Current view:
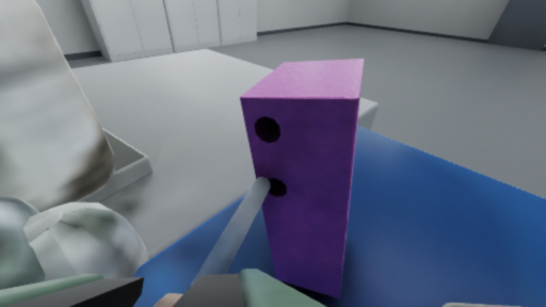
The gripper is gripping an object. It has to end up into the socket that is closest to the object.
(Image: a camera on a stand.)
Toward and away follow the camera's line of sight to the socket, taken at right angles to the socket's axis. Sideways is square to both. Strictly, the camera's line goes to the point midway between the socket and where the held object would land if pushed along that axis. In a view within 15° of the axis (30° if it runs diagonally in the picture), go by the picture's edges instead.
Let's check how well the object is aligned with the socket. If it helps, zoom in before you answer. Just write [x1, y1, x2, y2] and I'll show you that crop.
[180, 130, 320, 270]
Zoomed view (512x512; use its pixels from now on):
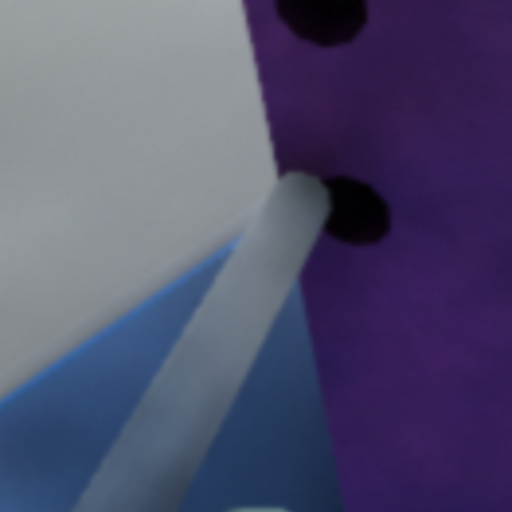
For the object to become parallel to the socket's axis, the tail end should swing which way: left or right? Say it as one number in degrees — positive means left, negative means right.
1
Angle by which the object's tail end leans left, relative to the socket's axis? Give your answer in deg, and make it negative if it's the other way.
-1
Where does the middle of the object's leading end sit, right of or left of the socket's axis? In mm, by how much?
left, 4.7 mm
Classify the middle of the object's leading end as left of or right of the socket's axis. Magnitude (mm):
left, 4.7 mm
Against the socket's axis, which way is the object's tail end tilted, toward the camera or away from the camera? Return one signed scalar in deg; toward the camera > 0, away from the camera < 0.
-1
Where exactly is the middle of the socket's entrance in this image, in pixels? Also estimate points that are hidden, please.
(349, 211)
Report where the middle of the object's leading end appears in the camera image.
(305, 190)
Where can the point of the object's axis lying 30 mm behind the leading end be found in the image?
(151, 478)
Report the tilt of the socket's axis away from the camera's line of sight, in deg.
47°
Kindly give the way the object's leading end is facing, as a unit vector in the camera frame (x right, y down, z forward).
[0.33, -0.57, 0.76]
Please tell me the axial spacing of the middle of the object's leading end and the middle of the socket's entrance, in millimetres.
1.2 mm
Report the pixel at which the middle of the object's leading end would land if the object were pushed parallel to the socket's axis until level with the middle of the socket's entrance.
(310, 182)
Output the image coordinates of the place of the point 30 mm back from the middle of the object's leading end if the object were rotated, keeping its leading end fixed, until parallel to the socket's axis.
(144, 471)
